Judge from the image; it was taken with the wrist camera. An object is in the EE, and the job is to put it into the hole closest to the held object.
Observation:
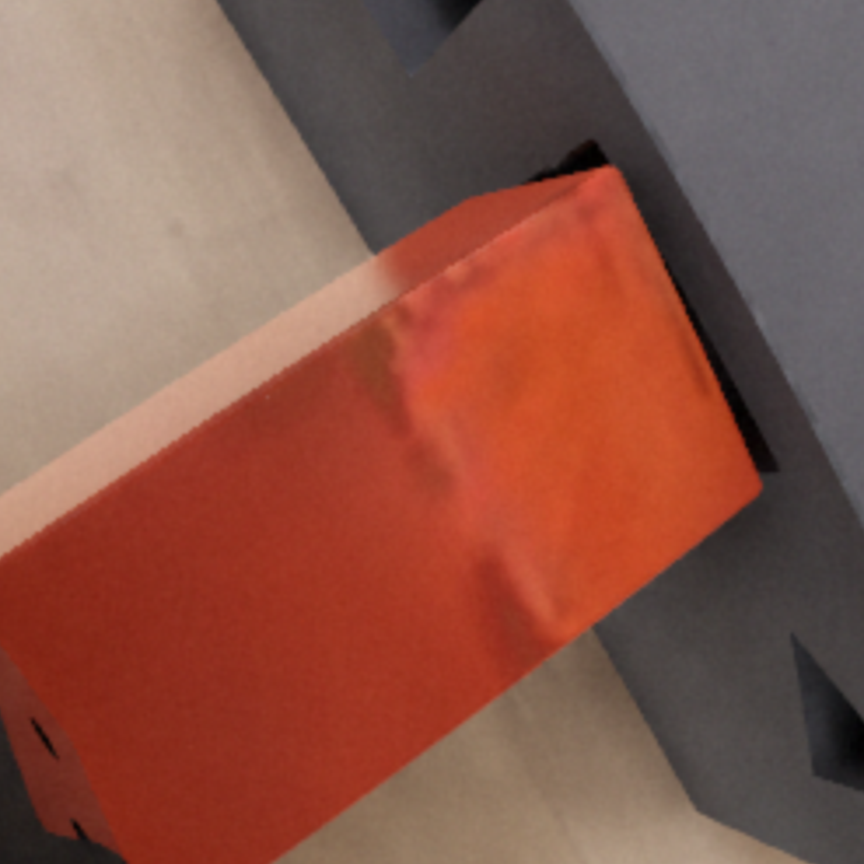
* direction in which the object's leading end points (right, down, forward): [0.80, -0.55, 0.25]
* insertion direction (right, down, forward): [0.83, -0.53, 0.19]
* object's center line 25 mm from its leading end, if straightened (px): (427, 450)
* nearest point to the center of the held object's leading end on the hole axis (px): (608, 336)
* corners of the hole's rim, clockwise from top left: (487, 204), (593, 136), (782, 473), (646, 478)
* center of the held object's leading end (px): (616, 330)
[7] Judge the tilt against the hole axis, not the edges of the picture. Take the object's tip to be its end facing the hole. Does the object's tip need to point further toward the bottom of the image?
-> Yes
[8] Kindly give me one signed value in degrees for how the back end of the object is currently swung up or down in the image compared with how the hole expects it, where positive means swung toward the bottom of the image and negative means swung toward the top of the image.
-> +1.7°
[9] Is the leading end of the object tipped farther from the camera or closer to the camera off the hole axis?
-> farther
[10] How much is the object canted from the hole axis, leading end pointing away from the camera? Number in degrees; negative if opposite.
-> +3.7
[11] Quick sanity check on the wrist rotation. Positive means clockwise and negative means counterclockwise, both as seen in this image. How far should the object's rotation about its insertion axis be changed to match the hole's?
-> -9.5°
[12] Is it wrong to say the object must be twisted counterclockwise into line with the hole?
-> No
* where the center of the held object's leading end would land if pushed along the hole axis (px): (632, 320)
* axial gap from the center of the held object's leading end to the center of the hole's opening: 2.3 mm
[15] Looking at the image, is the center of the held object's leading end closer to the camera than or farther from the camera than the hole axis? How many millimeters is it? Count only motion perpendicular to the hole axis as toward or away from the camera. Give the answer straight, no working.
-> 2.6 mm closer
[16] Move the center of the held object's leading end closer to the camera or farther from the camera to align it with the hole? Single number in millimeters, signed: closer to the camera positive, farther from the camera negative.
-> -2.6
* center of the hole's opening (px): (624, 326)
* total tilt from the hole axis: 4.0 deg
